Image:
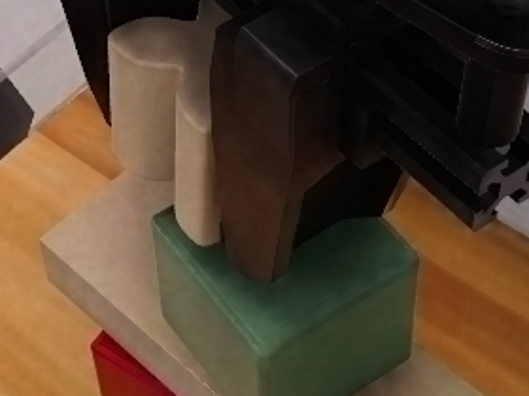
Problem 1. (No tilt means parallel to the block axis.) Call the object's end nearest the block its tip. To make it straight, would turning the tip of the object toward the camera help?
No

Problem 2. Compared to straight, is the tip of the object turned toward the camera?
Yes

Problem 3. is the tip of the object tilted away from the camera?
no

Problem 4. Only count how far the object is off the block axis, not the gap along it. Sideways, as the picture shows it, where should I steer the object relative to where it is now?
Further right

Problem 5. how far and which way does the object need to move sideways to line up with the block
9 mm right

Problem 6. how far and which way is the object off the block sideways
9 mm left

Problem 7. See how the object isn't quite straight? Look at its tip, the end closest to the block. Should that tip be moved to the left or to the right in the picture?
Right

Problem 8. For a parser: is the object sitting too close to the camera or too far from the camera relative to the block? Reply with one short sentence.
It is too far from the camera.
